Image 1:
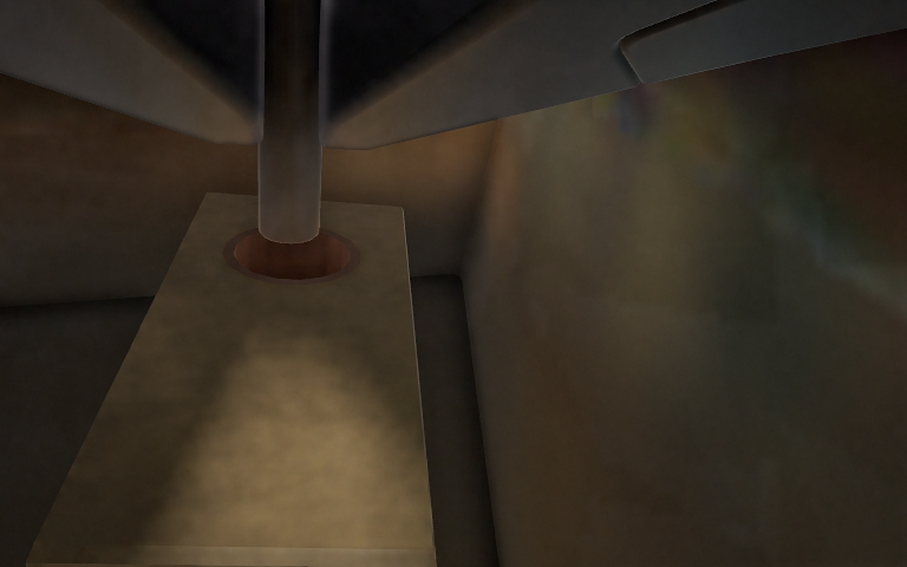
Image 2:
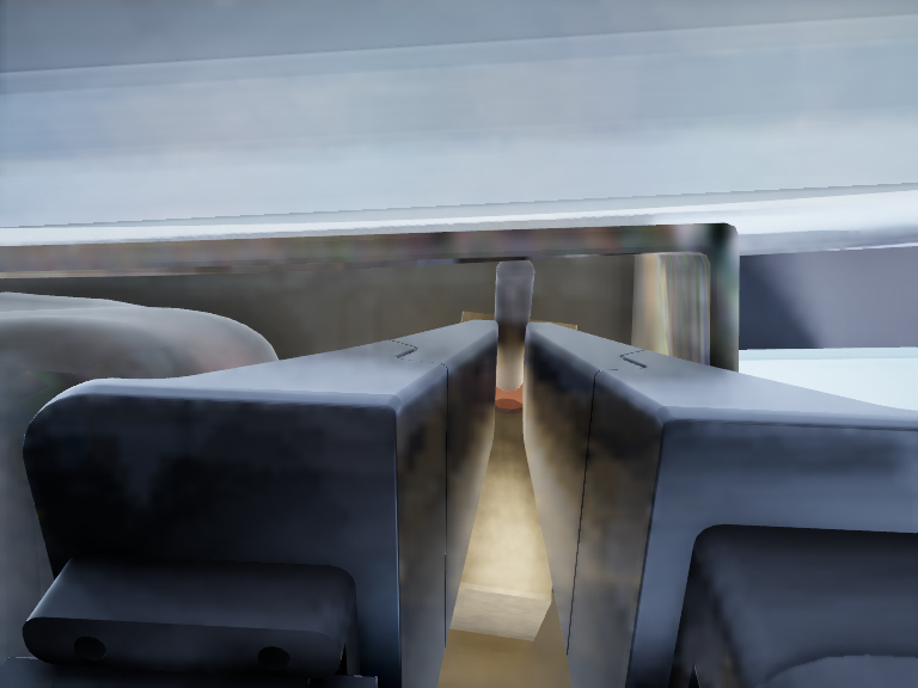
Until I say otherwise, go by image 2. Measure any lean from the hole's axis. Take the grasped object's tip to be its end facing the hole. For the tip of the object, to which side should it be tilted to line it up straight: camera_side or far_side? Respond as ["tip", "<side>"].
["tip", "far_side"]
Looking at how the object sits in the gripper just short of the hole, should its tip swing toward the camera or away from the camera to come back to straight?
Its tip should swing 4° away from the camera.
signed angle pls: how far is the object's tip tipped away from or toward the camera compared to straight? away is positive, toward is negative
-4°
